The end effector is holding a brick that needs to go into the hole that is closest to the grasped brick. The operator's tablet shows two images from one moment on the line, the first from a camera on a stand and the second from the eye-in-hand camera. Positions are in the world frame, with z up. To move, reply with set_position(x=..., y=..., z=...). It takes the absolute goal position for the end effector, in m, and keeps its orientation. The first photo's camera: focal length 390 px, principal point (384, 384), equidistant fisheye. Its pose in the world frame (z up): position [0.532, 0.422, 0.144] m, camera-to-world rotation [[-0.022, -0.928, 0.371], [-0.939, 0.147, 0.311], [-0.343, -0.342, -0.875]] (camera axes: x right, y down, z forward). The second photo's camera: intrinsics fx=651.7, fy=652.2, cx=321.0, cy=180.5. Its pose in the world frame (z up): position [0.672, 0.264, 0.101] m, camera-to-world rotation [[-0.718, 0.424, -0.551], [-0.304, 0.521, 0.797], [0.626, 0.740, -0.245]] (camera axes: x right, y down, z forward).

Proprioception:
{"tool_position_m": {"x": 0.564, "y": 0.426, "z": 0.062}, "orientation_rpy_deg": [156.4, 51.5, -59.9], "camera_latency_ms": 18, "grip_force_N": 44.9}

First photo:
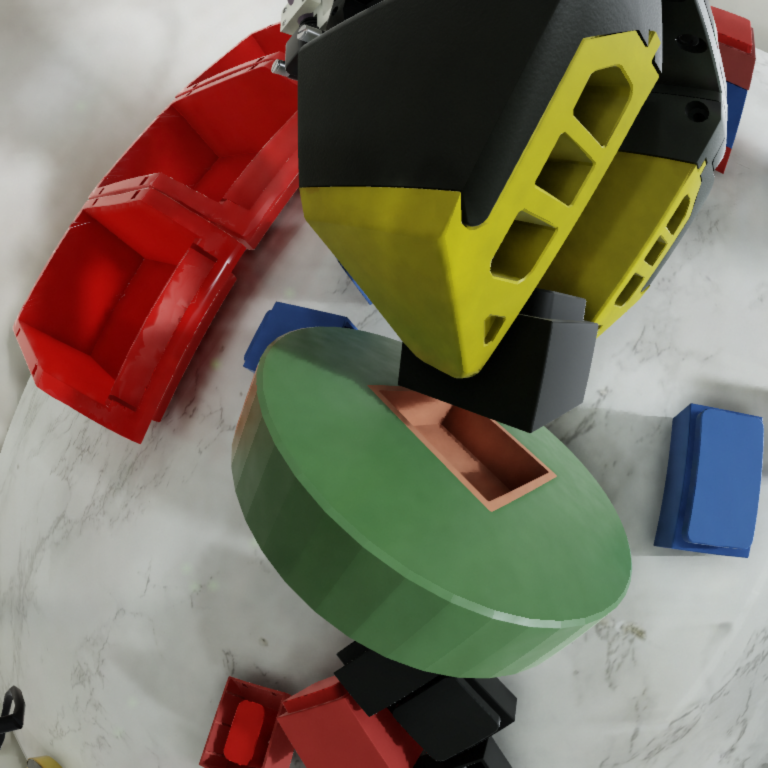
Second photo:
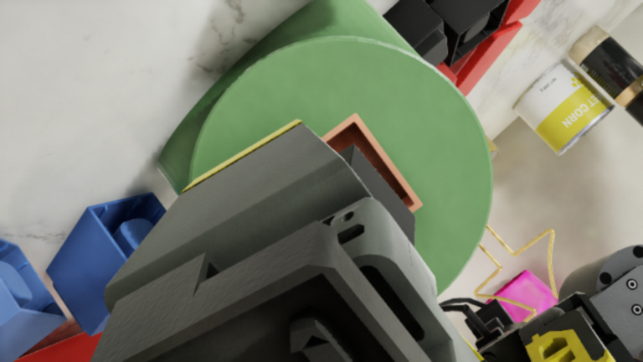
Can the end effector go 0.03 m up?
set_position(x=0.564, y=0.426, z=0.092)

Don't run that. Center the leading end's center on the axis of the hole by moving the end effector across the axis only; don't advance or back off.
set_position(x=0.564, y=0.426, z=0.062)
